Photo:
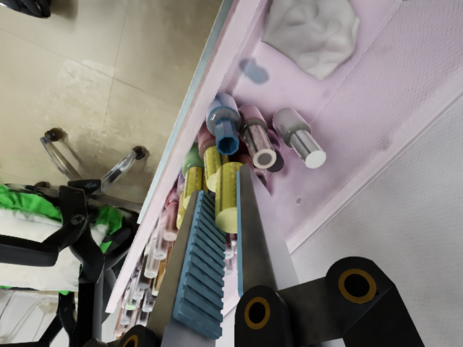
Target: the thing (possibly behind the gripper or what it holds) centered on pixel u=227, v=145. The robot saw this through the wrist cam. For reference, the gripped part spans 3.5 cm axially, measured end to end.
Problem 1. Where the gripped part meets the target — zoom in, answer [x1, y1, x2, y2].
[150, 80, 290, 220]
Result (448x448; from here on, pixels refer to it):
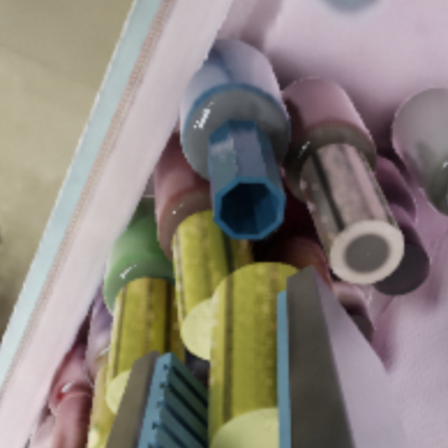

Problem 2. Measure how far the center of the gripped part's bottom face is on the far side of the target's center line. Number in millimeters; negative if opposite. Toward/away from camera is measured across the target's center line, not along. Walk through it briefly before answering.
Leading end at [266, 305], target at [249, 208]
Gap along the axis ≈ 25.9 mm
Pushed straight on, it lands at [254, 235]
Its miss has a component of 27.2 px away from the camera
Scale that way ≈ 4.0 px/mm
Offset = 27.2 / 4.0 = 6.8 mm
Answer: 6.8

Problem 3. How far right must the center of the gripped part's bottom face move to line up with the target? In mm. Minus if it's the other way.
-0.1

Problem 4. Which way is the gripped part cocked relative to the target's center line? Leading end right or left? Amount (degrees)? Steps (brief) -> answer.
Leading end at [266, 305]
30 mm back along its center line: [274, 427]
If it were straight, that would be at [287, 419]
The difference has a component of 14.4 px left
At about 6.36 px/mm, that's 14.4 / 6.36 = 2.3 mm
Its tail end leans asin(2.3 / 30) = 4° that way, so its leading end points right
Answer: right, 4°
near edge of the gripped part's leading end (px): [258, 261]
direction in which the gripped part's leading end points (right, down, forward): [-0.03, -0.63, 0.77]
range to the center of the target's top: 15.0 cm
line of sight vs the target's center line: 29°
